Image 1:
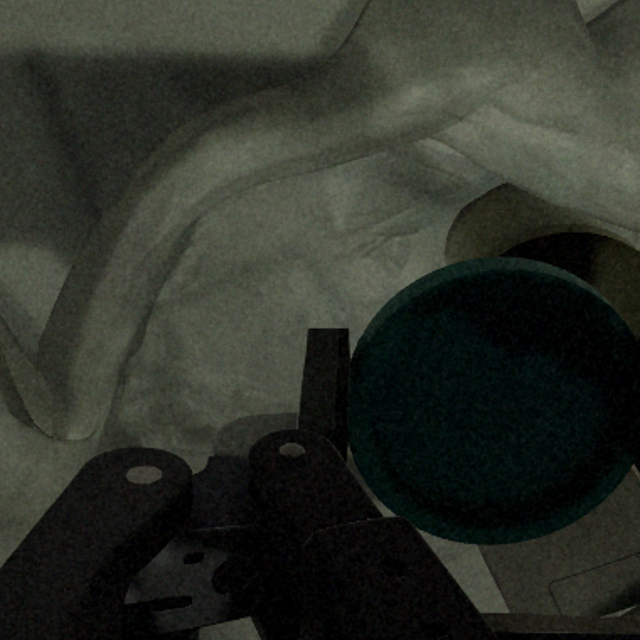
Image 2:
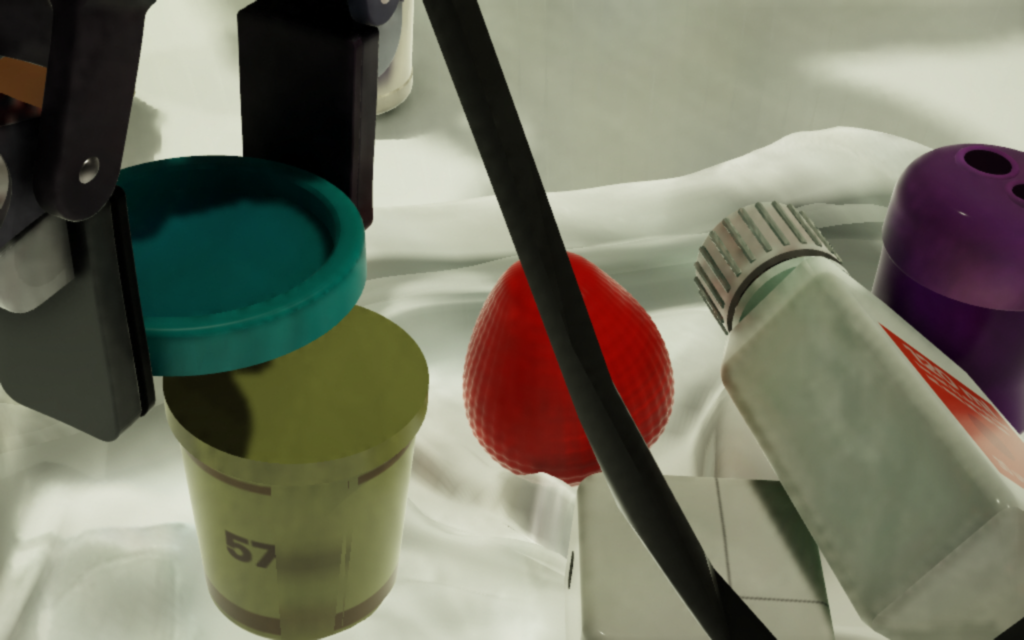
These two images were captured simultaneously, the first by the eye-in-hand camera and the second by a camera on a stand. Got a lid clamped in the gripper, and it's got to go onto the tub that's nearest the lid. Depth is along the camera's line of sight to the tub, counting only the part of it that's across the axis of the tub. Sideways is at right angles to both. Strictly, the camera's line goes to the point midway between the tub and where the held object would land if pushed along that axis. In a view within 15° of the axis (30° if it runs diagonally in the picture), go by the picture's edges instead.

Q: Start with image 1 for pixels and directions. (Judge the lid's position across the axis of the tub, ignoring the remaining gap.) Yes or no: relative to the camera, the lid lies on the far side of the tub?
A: No
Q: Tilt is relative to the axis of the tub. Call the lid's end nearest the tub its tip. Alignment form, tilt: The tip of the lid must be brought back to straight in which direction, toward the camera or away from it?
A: The tip must be brought back 3.6° toward the camera.
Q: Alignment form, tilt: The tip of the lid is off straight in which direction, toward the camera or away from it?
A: The tip is off straight by 3.6° away from the camera.
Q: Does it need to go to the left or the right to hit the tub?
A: right
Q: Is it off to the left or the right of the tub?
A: left
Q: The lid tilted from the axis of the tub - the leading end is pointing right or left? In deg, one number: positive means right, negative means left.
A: -1.5
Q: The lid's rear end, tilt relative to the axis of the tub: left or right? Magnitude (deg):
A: Right, 1.5 degrees
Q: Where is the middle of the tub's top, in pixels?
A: (562, 339)
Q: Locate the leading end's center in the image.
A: (491, 396)
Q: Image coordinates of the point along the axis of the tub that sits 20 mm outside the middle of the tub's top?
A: (587, 387)
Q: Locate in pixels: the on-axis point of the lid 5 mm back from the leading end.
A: (496, 410)
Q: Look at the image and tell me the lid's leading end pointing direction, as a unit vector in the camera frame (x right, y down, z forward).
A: [-0.01, -0.35, 0.94]
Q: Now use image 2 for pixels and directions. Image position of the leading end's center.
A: (200, 276)
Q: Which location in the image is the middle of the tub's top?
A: (297, 373)
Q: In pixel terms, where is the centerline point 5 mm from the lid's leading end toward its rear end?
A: (196, 248)
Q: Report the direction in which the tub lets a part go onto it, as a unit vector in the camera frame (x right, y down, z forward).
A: [-0.08, 0.80, 0.60]
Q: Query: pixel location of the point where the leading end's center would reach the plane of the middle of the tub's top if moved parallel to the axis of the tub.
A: (211, 428)
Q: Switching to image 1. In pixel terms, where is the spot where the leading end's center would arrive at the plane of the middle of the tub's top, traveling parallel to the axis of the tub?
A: (467, 320)
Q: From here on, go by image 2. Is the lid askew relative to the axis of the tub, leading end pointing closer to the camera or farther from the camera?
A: Closer
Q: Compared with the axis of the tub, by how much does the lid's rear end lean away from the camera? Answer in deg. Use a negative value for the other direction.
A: +2.2
